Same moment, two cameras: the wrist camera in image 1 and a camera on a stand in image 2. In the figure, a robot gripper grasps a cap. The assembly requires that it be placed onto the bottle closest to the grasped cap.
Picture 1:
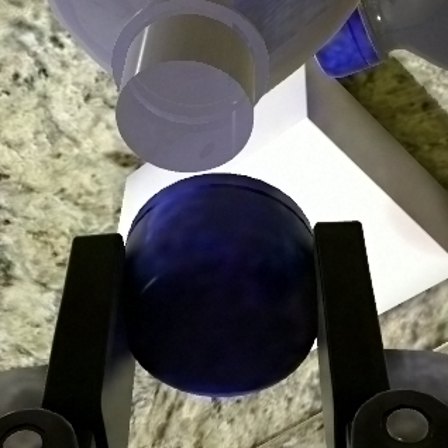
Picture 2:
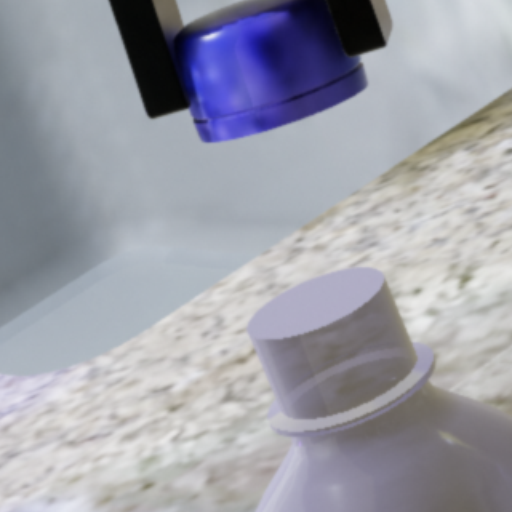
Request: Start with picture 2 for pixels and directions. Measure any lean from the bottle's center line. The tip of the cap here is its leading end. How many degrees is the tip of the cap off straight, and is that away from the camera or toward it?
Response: 8°, toward the camera

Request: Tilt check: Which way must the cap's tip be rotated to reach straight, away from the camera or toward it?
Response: The tip must be rotated 8° away from the camera.

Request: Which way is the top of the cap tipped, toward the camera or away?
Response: away

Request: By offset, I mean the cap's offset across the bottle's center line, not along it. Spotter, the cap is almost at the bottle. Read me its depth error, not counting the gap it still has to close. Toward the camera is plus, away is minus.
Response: +2.4 mm

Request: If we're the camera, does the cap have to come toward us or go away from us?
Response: away from us

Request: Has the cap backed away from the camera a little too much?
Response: No

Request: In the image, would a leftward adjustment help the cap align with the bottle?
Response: Yes

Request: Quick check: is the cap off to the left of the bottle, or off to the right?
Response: It's off to the right.

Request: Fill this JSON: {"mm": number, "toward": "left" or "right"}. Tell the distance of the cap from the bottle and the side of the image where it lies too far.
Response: {"mm": 7.7, "toward": "right"}

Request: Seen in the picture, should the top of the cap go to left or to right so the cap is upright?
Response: left
